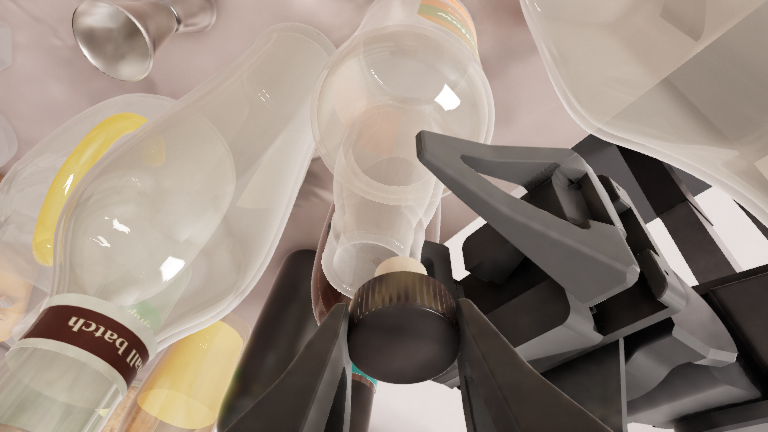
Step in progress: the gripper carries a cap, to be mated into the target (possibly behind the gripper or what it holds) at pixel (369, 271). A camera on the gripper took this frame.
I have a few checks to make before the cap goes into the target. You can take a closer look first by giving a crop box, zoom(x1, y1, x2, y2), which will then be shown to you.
zoom(270, 162, 540, 432)
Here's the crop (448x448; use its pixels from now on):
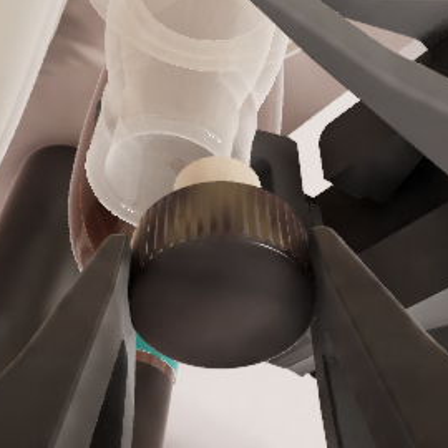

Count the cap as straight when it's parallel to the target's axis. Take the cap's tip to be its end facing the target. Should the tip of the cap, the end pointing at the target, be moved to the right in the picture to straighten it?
Yes

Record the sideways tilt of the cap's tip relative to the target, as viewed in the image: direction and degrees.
Left, 6°

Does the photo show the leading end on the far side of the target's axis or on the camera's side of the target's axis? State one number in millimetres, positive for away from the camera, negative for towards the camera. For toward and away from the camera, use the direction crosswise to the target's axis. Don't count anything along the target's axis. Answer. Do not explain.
-3.5

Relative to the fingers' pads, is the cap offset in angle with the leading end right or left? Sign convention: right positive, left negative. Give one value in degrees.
0

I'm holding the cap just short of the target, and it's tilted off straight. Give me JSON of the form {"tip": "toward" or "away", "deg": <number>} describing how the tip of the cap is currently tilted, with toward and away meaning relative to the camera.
{"tip": "away", "deg": 8}
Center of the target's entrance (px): (164, 181)
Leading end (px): (216, 187)
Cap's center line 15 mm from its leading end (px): (219, 248)
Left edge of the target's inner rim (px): (102, 170)
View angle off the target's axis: 47 degrees
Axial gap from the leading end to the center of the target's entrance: 2.7 mm
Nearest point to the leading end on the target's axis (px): (162, 192)
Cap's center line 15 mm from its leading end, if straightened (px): (208, 256)
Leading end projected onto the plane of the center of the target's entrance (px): (218, 177)
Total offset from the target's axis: 10.1 mm
